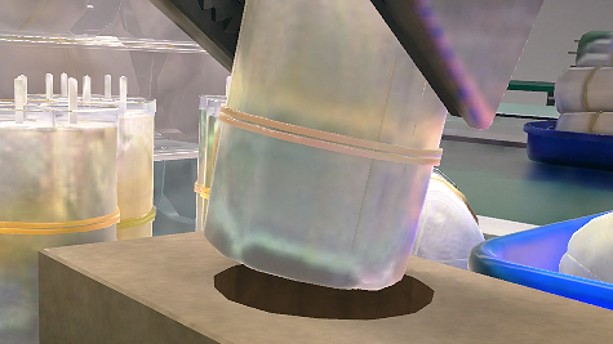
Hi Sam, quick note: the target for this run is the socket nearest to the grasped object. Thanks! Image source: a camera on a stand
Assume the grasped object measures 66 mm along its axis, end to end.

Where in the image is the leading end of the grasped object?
[301, 258]

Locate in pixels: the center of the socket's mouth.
[322, 285]

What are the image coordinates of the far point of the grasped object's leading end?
[303, 239]

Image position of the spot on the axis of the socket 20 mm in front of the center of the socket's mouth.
[329, 175]

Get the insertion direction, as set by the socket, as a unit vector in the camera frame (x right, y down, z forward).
[-0.04, 0.98, 0.21]

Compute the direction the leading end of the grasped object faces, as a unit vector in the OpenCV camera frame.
[-0.20, 0.96, 0.20]

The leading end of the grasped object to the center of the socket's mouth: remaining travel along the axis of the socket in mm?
3.3 mm

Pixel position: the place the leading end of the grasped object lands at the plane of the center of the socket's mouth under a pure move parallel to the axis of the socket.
[300, 276]

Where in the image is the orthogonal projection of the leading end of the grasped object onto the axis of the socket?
[323, 267]

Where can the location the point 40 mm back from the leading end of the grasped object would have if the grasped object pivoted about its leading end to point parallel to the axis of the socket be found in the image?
[313, 38]

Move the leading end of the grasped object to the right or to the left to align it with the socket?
Right

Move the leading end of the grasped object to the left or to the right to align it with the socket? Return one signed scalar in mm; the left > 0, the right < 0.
-4.0

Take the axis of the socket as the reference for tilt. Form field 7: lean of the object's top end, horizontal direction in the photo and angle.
Right, 9°

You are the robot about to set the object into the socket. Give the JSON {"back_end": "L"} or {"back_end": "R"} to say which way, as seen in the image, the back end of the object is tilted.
{"back_end": "R"}

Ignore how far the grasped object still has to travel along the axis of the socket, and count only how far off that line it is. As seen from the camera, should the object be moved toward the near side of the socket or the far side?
near

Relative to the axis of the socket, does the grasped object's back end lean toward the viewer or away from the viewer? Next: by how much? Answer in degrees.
Away, 1 degree

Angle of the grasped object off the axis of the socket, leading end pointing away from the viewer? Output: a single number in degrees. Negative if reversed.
-1
